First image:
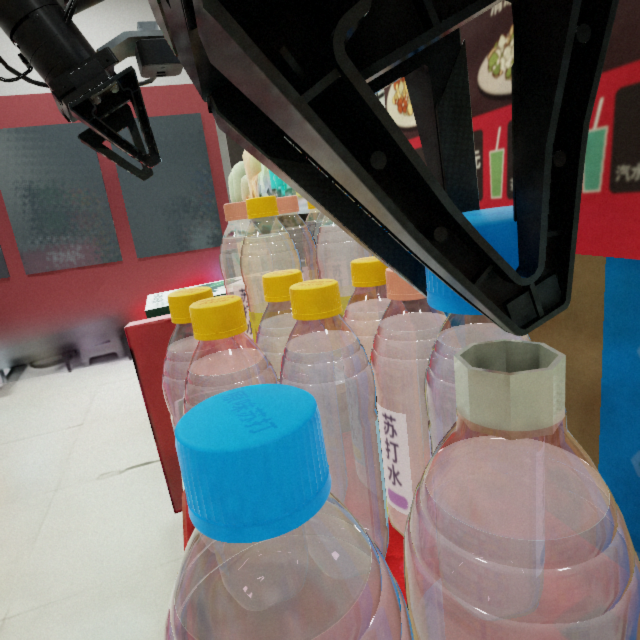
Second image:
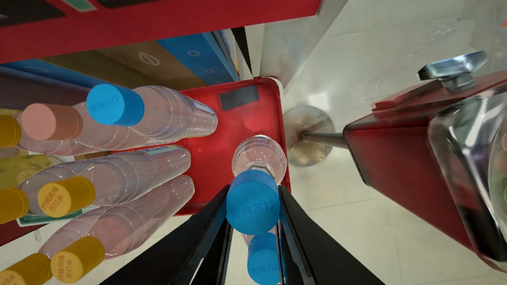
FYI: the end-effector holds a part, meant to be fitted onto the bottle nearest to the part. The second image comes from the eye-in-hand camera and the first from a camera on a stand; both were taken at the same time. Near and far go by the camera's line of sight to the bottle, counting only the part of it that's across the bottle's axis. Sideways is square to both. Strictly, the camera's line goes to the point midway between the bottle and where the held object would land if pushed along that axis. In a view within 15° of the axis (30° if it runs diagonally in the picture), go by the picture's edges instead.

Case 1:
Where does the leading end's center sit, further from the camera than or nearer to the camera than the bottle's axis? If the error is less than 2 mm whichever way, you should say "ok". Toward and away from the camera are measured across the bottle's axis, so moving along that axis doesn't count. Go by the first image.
ok

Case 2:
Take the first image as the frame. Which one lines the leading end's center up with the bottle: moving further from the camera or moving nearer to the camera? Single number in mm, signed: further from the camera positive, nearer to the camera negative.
-0.4

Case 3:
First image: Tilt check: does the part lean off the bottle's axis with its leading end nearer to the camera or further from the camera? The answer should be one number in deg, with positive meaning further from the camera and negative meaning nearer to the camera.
2.3

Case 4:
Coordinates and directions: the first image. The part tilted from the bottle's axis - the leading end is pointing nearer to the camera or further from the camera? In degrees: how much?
2.3 degrees further

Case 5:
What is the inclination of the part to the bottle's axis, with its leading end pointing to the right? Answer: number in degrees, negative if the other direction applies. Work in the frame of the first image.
1.6

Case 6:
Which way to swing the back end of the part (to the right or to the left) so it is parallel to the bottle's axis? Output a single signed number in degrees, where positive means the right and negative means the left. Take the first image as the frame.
1.6
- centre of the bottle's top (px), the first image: [507, 355]
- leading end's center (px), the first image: [492, 295]
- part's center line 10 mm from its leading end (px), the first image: [490, 254]
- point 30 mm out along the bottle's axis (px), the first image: [504, 234]
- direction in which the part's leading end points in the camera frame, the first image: [0.17, 0.95, 0.28]
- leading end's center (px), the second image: [253, 193]
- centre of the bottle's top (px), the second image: [257, 181]
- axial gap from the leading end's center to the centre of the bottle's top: 15.5 mm
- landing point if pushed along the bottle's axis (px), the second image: [254, 184]
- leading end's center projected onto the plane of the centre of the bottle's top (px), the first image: [494, 354]
